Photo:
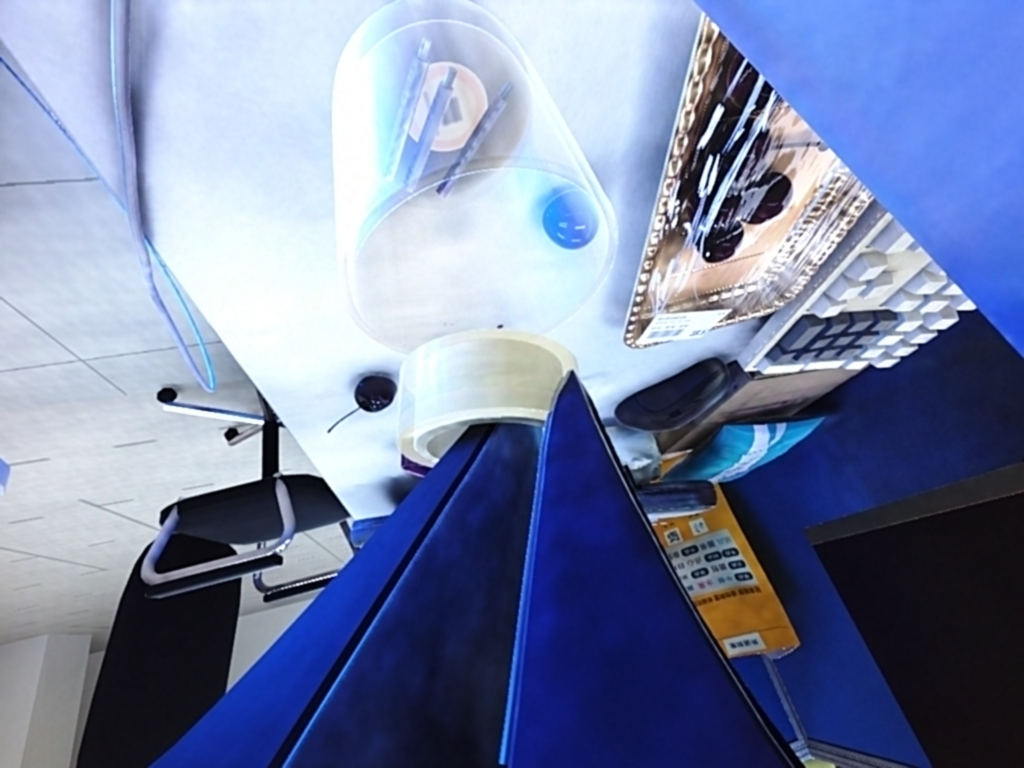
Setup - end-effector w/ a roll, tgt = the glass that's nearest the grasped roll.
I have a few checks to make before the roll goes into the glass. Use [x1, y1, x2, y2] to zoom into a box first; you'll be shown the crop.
[110, 0, 670, 560]
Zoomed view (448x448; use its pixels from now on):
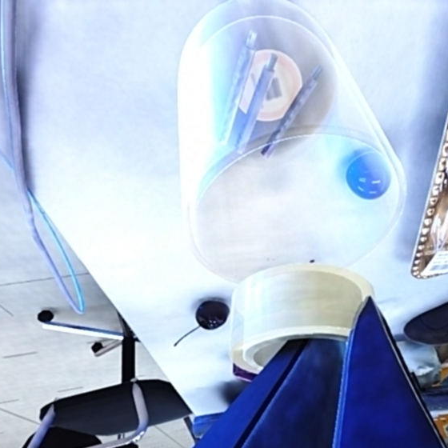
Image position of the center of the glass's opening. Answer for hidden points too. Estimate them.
[301, 228]
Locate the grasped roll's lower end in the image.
[304, 301]
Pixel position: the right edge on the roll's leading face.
[374, 294]
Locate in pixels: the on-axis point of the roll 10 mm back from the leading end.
[305, 332]
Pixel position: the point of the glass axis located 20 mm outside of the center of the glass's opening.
[314, 273]
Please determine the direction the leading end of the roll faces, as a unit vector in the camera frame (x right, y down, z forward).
[-0.06, -0.90, 0.44]
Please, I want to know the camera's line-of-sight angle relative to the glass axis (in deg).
50 degrees
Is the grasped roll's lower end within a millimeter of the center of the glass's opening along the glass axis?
No
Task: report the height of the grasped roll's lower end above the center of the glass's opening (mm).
34.3 mm
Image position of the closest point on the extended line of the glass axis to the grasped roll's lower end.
[324, 309]
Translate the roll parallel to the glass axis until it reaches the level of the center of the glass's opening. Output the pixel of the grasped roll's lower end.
[281, 215]
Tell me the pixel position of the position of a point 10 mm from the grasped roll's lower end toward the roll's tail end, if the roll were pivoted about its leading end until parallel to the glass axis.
[312, 331]
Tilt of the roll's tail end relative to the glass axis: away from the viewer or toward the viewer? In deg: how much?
Away, 1 degree
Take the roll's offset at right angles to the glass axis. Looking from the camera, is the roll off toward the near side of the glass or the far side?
Near side
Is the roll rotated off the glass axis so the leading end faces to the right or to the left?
Right
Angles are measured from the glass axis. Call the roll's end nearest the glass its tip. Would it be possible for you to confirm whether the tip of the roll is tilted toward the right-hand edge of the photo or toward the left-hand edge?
It is tilted toward the right-hand edge.
